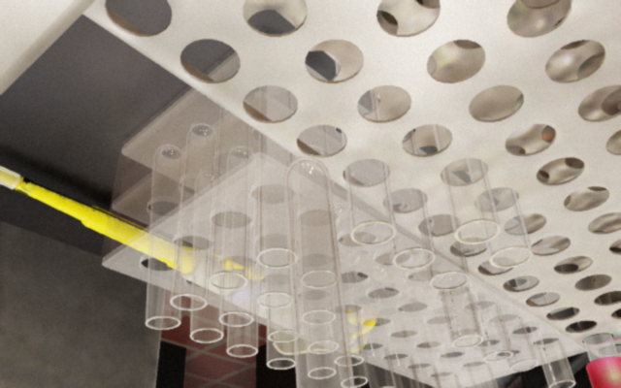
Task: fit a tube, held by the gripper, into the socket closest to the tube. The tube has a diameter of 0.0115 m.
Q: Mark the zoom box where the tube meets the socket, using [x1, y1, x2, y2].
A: [190, 70, 430, 310]
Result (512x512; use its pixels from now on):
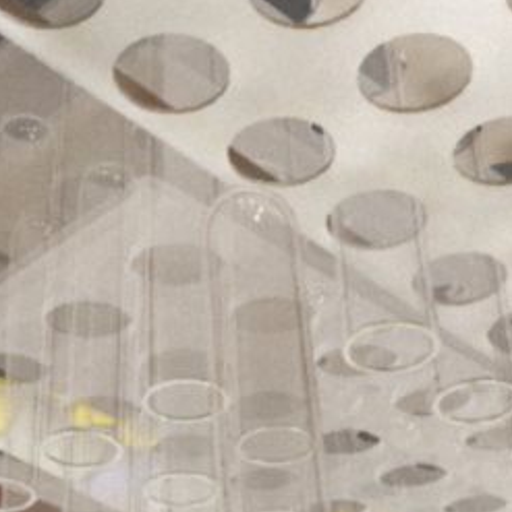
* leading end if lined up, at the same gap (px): [283, 175]
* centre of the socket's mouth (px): [281, 153]
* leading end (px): [245, 195]

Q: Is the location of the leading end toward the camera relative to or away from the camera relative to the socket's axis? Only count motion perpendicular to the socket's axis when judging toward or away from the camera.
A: away

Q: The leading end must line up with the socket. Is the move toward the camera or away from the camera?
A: toward
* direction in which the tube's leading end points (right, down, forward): [-0.08, -0.81, 0.58]
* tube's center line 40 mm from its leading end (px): [273, 503]
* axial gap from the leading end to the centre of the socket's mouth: 0.0034 m

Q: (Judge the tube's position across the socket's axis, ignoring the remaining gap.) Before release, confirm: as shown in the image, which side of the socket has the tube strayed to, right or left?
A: Left

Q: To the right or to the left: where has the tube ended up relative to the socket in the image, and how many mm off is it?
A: To the left, 4.5 mm

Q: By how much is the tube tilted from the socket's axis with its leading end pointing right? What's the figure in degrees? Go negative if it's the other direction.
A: -2

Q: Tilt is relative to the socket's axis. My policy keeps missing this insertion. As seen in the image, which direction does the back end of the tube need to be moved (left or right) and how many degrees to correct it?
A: Left, 2 degrees
